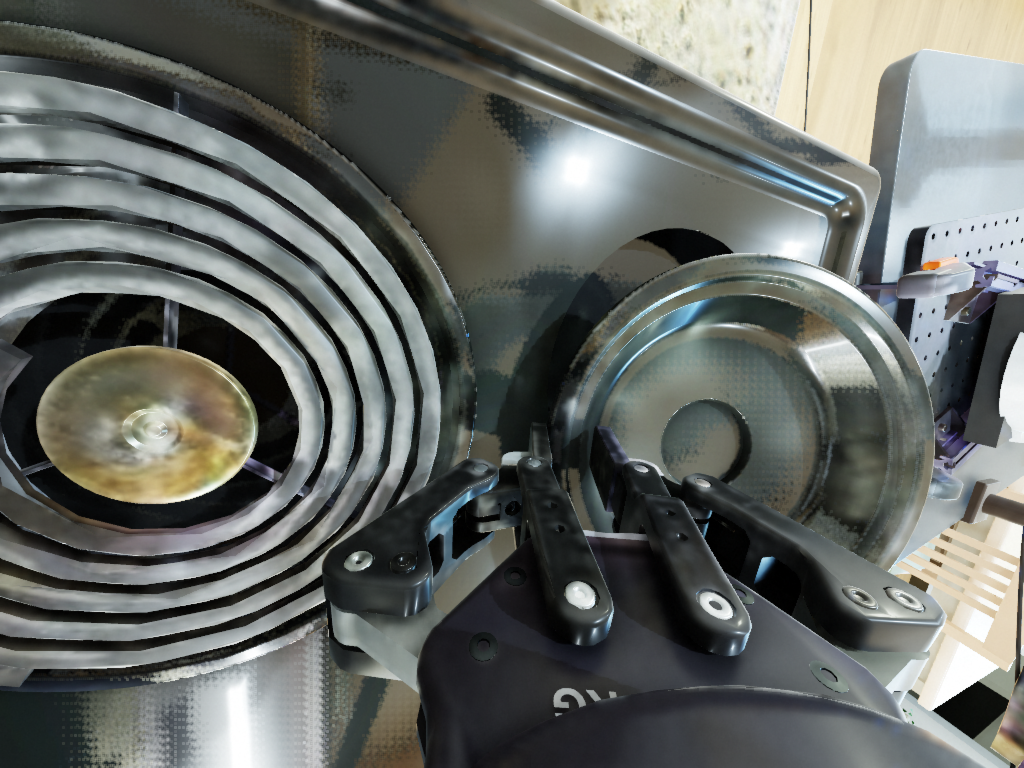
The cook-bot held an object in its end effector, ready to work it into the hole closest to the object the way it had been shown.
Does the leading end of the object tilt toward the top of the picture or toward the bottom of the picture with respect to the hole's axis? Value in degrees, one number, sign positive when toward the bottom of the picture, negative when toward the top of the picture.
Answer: 1
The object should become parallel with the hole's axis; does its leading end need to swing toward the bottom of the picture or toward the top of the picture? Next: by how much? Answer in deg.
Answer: Up, 1°
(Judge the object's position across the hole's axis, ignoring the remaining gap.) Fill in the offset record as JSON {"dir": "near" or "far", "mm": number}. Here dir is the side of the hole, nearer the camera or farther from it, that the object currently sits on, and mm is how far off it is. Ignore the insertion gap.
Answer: {"dir": "far", "mm": 9}
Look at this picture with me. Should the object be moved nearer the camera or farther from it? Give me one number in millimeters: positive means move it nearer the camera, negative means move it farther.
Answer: +9 mm
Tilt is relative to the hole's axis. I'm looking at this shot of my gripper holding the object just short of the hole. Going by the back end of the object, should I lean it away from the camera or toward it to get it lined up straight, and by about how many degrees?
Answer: Away from the camera, 22°
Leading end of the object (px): (701, 443)
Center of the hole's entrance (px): (668, 376)
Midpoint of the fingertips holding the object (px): (567, 443)
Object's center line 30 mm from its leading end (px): (736, 460)
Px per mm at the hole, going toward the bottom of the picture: 1.6
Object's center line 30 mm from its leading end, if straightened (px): (754, 466)
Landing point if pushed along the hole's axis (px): (660, 425)
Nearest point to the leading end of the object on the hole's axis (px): (711, 387)
